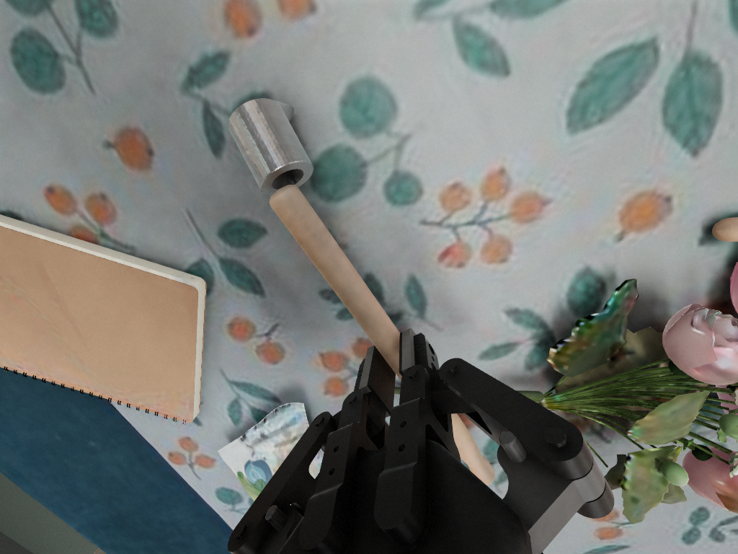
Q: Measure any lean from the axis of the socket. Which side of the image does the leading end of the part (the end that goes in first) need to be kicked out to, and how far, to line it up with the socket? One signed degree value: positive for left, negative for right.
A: -7.8°
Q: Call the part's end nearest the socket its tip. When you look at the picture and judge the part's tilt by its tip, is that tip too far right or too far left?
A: The tip is too far left.
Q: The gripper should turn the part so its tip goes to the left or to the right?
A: So the tip goes to the right.
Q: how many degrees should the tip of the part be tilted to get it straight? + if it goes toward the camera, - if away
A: -19.2°
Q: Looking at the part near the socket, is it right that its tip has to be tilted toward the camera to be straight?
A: No
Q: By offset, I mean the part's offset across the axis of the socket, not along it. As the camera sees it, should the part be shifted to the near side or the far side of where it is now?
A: the far side
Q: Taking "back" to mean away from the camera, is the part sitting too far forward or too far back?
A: too far forward
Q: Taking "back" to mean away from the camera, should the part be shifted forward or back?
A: back
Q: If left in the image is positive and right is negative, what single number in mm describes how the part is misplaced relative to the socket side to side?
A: +6.1 mm
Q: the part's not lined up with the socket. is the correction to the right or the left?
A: to the right
